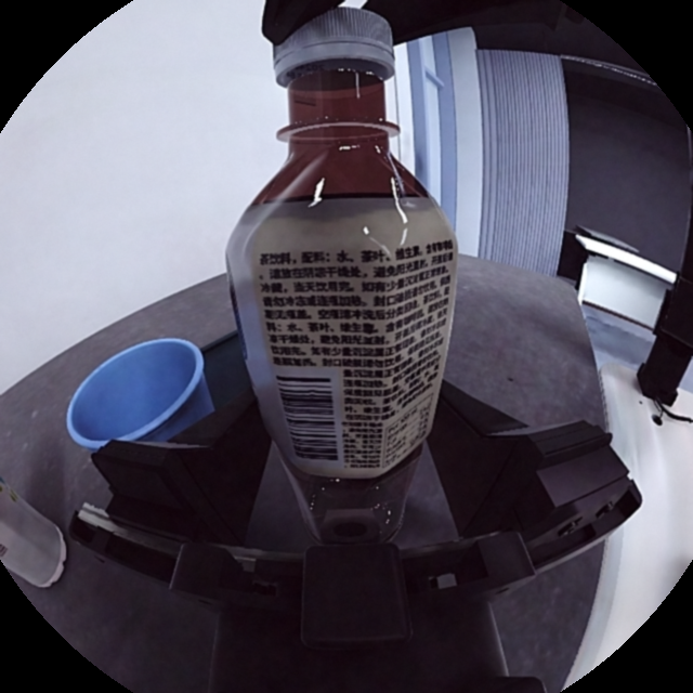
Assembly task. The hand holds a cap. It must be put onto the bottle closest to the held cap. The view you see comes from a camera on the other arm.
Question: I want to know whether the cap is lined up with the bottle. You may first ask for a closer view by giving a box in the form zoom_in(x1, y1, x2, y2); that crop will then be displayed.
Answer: zoom_in(280, 0, 440, 160)
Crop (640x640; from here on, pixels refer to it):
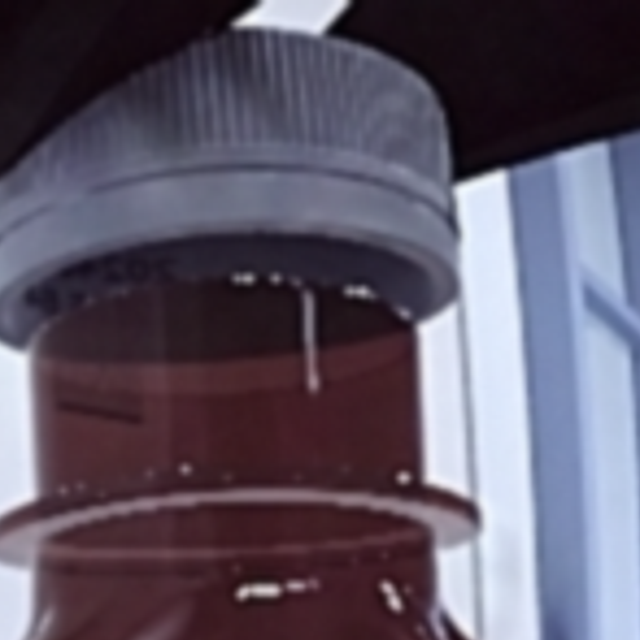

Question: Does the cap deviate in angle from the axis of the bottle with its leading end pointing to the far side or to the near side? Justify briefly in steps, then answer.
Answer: Leading end at [221, 304]
10 mm back along its center line: [209, 182]
If it were straight, that would be at [216, 185]
The difference has a component of 3.5 px to the near side
At about 6.25 px/mm, that's 3.5 / 6.25 = 0.6 mm
Its rear end leans asin(0.6 / 10) = 3° that way, so its leading end points to the far side
So: far side

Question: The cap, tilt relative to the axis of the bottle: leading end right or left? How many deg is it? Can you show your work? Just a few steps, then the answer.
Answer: Leading end at [221, 304]
10 mm back along its center line: [209, 182]
If it were straight, that would be at [216, 185]
The difference has a component of 6.3 px left
At about 15.94 px/mm, that's 6.3 / 15.94 = 0.4 mm
Its rear end leans asin(0.4 / 10) = 2° that way, so its leading end points right
So: right, 2 degrees

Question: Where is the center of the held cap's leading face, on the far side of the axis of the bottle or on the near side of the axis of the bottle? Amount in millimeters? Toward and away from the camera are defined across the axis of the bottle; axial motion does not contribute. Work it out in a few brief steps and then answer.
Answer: Leading end at [221, 304], bottle at [223, 342]
Gap along the axis ≈ 2.9 mm
Pushed straight on, it lands at [223, 341]
Its miss has a component of 0.7 px to the near side
Scale that way ≈ 4.87 px/mm
Offset = 0.7 / 4.87 = 0.1 mm
So: near side, 0.1 mm

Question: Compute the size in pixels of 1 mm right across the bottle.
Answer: 16.1

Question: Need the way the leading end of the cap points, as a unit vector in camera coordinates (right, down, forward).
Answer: [0.07, 0.81, 0.59]

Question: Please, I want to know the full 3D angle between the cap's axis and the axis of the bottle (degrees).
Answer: 4 degrees
